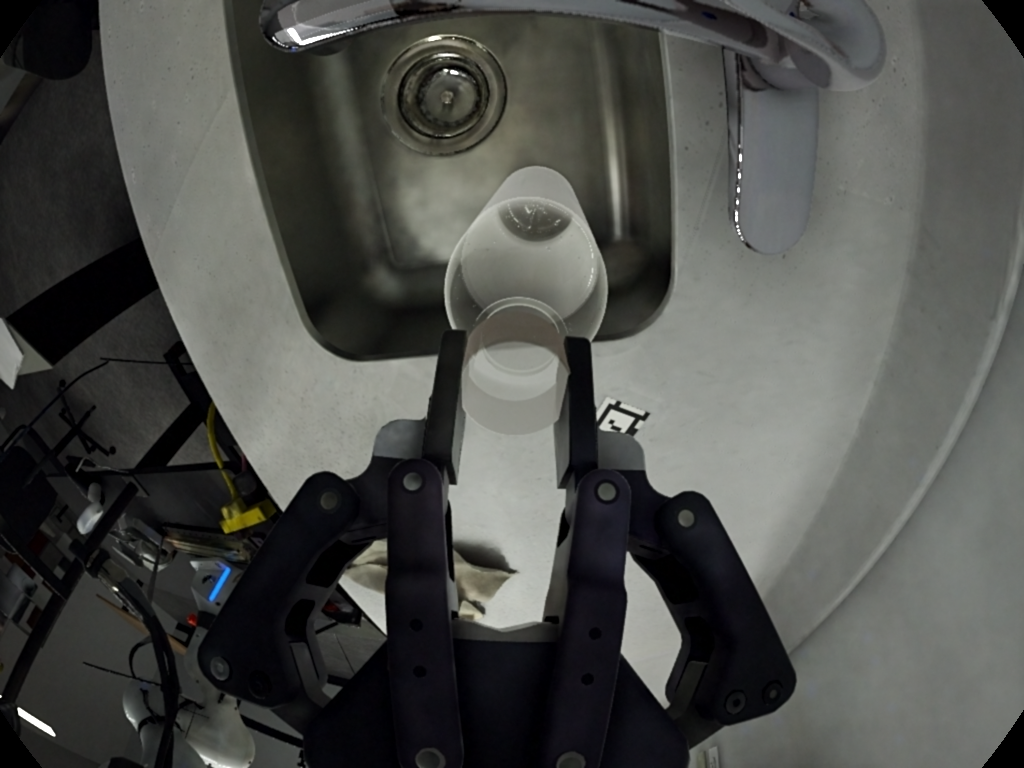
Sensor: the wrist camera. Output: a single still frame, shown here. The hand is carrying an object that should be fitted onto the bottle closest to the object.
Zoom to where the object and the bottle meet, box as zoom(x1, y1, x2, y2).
zoom(380, 180, 620, 420)
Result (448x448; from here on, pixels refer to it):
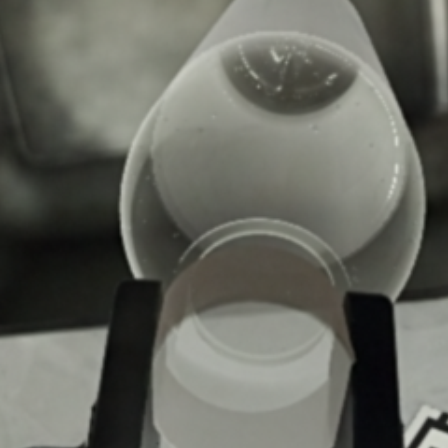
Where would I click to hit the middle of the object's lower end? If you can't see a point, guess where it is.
(252, 333)
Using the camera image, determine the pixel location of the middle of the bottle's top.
(260, 308)
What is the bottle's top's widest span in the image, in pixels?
184 px
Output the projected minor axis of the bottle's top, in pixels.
160 px
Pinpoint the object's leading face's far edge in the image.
(242, 411)
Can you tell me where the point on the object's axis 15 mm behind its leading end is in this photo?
(252, 385)
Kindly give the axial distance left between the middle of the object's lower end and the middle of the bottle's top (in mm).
18.4 mm
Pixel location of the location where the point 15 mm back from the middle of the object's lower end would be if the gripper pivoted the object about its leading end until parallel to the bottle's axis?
(244, 388)
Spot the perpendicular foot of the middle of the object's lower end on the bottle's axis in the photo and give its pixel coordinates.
(253, 364)
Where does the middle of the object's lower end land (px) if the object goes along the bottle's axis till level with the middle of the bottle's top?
(259, 279)
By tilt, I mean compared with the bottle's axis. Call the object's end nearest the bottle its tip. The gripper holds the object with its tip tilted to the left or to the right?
The tip is tilted to the left.
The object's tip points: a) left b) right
a
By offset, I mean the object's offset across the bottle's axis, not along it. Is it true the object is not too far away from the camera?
Yes
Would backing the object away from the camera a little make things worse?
No
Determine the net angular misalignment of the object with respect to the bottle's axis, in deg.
4.8 degrees
